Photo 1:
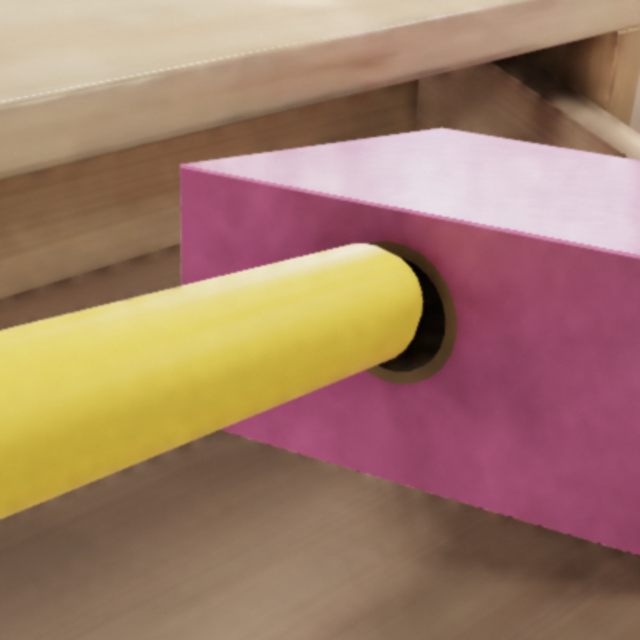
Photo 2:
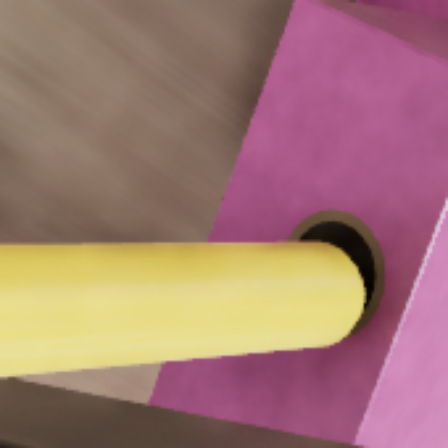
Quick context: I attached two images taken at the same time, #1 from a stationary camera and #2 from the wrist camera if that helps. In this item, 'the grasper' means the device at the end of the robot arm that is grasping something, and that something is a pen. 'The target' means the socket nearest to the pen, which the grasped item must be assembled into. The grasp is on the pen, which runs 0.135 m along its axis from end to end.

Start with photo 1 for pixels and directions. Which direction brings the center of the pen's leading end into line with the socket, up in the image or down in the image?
Down
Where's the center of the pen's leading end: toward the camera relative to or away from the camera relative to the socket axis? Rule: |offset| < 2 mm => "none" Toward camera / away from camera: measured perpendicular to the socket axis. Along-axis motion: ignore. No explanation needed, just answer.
Toward
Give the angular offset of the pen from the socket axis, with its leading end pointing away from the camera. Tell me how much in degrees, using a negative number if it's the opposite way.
1
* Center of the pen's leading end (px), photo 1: (383, 296)
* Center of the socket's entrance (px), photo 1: (393, 314)
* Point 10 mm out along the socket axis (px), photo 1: (340, 333)
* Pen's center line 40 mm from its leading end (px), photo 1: (104, 388)
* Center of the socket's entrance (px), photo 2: (331, 274)
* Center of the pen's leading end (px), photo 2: (330, 293)
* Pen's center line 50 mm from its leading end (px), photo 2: (104, 308)
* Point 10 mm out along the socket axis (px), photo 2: (291, 275)
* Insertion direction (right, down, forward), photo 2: [0.59, 0.10, 0.80]
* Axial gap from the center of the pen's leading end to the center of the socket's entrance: 3.9 mm
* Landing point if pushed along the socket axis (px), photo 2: (345, 293)
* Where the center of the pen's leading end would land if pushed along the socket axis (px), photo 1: (402, 290)
